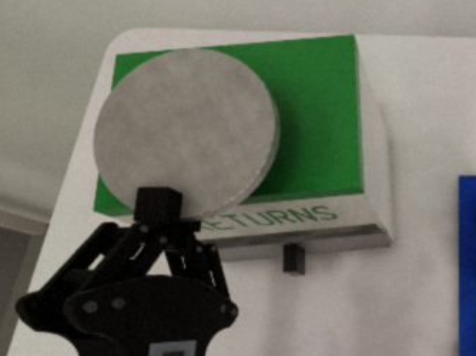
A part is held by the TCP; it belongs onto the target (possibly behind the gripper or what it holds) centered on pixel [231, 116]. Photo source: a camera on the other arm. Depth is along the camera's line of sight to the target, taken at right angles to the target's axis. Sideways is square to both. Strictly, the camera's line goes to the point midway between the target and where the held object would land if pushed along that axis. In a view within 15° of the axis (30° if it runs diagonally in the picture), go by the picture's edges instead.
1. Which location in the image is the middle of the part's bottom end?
(192, 136)

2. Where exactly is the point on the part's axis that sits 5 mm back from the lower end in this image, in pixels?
(184, 131)

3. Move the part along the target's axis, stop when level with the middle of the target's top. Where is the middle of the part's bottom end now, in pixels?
(223, 160)

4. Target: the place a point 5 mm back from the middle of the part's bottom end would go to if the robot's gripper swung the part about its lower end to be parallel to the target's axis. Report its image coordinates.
(185, 130)

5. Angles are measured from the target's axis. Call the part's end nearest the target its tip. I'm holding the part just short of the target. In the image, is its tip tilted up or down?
Up

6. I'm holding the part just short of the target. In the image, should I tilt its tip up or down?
Down
